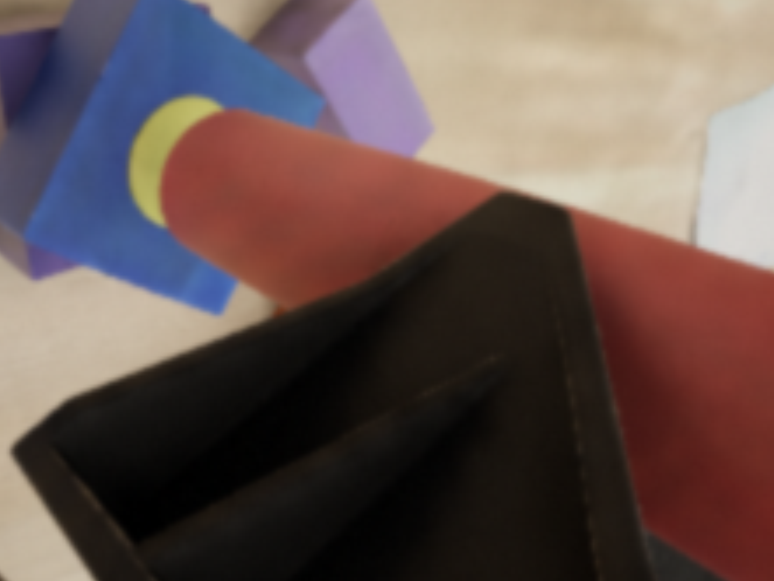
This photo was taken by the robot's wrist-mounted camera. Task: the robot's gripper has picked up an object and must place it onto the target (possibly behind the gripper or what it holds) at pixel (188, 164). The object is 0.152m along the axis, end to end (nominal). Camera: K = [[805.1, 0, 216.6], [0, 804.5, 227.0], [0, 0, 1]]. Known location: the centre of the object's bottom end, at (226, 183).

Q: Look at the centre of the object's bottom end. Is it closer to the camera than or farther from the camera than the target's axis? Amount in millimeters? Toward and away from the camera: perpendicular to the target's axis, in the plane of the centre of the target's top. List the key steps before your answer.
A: Leading end at (226, 183), target at (188, 164)
Gap along the axis ≈ 32.6 mm
Pushed straight on, it lands at (158, 154)
Its miss has a component of 31.5 px closer to the camera
Scale that way ≈ 2.92 px/mm
Offset = 31.5 / 2.92 = 10.8 mm
=> Closer, 10.8 mm
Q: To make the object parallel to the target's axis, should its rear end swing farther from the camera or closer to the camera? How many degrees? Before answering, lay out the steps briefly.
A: Leading end at (226, 183)
50 mm back along its center line: (362, 246)
If it were straight, that would be at (374, 243)
The difference has a component of 8.8 px closer to the camera
At about 3.3 px/mm, that's 8.8 / 3.3 = 2.7 mm
Its rear end leans asin(2.7 / 50) = 3° that way, so its leading end points farther from the camera
=> Farther, 3°
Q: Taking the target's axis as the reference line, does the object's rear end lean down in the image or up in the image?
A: Down
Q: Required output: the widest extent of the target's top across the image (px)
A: 135 px
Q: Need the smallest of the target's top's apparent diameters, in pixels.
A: 108 px
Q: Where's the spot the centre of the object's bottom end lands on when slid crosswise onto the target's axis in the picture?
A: (258, 192)
